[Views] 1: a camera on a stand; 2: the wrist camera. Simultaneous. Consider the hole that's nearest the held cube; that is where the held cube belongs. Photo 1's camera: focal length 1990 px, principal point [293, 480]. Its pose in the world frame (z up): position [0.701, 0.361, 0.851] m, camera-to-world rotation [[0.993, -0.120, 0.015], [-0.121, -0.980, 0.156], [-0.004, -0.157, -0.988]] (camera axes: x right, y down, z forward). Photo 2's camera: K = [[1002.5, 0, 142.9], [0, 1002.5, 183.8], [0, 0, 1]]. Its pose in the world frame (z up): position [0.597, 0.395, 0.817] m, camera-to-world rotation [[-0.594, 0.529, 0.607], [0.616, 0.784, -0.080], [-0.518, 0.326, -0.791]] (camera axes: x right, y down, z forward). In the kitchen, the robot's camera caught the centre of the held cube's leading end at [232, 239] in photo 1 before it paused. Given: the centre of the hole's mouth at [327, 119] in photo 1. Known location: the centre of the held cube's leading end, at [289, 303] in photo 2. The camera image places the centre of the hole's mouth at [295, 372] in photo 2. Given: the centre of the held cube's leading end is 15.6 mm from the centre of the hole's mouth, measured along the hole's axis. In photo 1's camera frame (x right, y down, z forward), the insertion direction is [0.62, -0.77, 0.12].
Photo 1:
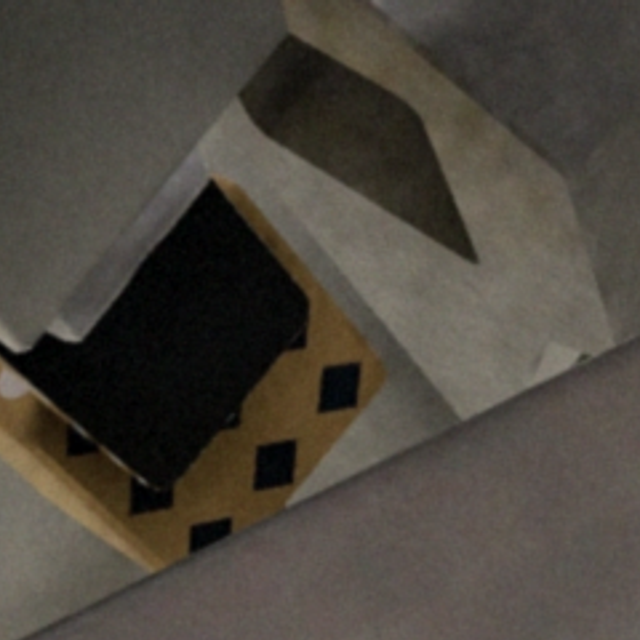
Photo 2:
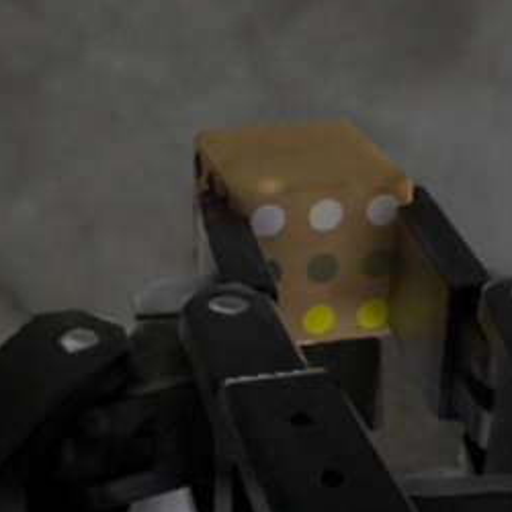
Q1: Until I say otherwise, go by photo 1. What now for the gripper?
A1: Turn the held cube 22 degrees clockwise, as seen from its tail end. Shift the held cube 2.9 mm to the far side. Then push it straight in.
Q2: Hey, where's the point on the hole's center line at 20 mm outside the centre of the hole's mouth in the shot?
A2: [197, 276]
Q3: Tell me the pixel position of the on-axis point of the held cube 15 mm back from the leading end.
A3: [130, 359]
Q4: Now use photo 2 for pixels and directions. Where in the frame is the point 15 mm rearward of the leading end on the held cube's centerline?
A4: [292, 227]
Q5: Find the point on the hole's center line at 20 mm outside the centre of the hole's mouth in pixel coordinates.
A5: [300, 276]
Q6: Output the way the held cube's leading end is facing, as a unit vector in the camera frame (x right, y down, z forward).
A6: [0.01, 0.92, 0.40]
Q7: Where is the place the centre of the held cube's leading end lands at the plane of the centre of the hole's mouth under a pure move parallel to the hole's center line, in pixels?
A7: [285, 378]
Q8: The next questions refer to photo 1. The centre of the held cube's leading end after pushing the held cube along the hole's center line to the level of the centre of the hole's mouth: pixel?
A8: [335, 115]
